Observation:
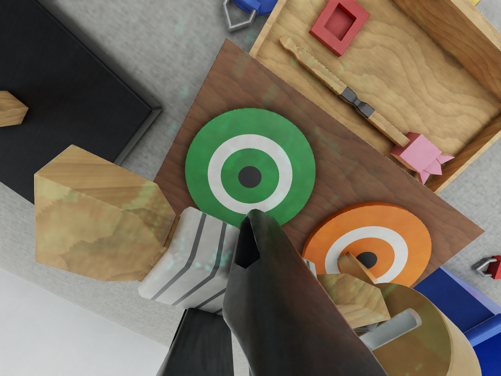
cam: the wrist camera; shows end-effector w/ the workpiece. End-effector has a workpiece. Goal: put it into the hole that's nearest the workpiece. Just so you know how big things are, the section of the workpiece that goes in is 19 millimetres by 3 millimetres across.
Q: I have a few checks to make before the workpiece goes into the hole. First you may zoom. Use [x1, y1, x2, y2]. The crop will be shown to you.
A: [300, 236, 440, 376]
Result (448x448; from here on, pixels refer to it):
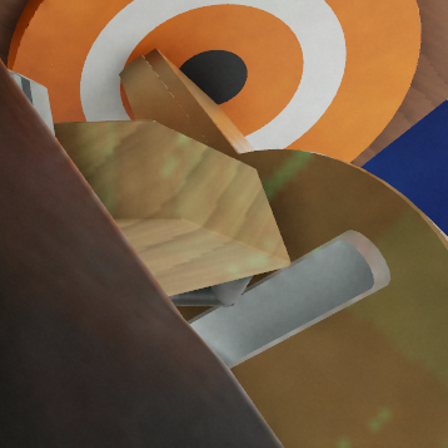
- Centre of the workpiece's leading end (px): (231, 292)
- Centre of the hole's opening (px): (272, 308)
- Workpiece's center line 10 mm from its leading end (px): (169, 269)
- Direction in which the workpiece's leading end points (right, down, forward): [0.82, 0.45, 0.35]
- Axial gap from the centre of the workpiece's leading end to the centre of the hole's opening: 2.3 mm
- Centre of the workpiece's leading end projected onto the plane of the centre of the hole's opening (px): (244, 302)
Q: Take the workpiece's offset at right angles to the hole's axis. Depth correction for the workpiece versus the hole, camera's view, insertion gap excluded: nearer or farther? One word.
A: nearer
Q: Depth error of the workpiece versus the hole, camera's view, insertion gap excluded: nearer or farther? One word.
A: farther
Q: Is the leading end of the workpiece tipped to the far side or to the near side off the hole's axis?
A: Far side
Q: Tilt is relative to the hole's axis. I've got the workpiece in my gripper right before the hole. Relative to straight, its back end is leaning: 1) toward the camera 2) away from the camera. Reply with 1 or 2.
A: 1
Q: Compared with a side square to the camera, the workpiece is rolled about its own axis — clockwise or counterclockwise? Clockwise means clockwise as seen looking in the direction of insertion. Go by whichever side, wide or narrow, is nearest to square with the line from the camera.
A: Counterclockwise
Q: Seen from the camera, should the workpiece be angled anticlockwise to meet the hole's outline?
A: Yes
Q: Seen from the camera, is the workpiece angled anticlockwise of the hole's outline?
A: No
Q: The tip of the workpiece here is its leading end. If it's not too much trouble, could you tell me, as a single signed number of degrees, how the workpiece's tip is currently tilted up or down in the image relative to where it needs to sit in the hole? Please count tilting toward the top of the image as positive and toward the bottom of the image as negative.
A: +12°
